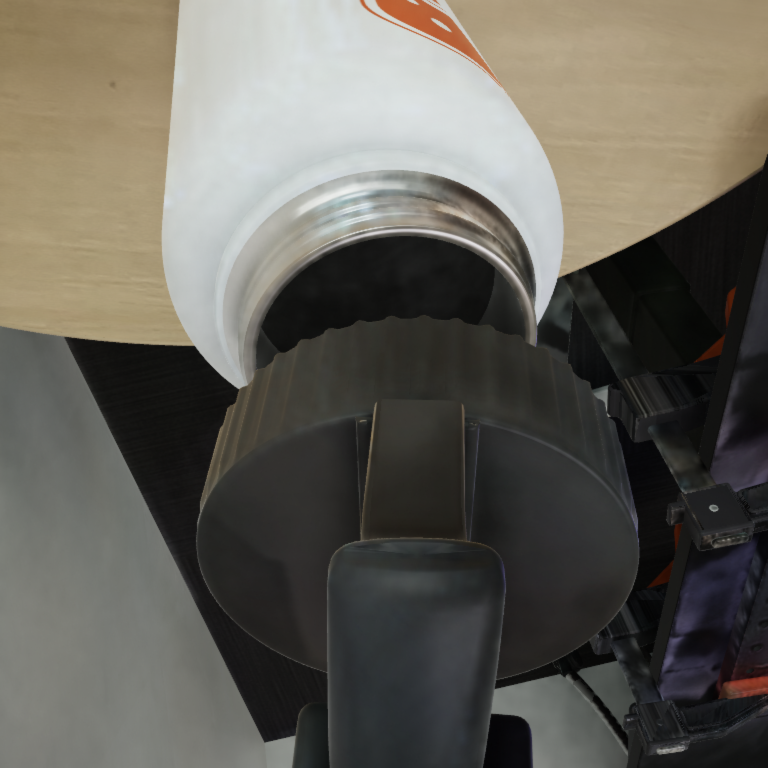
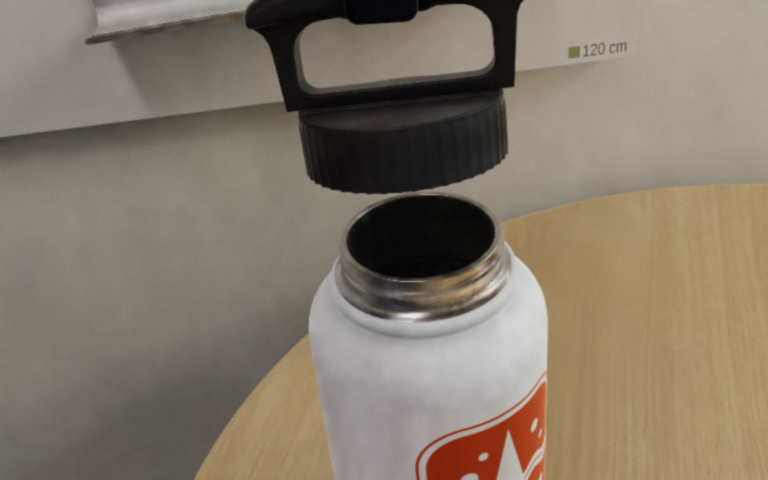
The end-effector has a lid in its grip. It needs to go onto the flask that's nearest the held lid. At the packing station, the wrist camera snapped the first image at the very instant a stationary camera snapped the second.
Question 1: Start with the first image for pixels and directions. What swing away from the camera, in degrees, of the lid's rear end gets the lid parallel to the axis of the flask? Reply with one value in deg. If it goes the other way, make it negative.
-0.4
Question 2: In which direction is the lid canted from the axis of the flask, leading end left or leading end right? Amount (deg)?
11.4° right
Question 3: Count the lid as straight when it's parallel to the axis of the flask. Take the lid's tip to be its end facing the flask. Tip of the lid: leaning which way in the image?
Right
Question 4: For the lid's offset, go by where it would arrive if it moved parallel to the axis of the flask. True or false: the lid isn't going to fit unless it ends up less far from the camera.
True
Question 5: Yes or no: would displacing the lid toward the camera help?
Yes
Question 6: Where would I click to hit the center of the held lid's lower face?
[417, 473]
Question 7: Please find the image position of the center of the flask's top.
[393, 358]
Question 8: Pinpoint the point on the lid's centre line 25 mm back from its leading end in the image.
[414, 595]
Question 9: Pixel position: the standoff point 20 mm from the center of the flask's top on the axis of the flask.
[410, 425]
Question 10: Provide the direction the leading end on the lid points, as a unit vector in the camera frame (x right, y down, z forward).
[0.05, -0.66, 0.75]
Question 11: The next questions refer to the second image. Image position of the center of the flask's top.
[419, 232]
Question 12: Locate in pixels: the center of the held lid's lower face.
[407, 158]
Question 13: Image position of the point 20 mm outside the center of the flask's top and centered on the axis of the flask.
[415, 184]
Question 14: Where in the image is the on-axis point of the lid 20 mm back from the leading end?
[400, 101]
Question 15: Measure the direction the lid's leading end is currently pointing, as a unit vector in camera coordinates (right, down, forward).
[0.12, 0.92, 0.38]
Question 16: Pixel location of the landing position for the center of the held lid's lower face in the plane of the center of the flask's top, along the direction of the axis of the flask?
[413, 232]
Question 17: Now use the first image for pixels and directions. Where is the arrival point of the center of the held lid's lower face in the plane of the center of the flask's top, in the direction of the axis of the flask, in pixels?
[390, 367]
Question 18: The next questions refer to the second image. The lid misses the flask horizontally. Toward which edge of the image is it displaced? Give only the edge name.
left
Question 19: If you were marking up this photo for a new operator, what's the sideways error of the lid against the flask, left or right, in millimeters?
Left, 2.2 mm
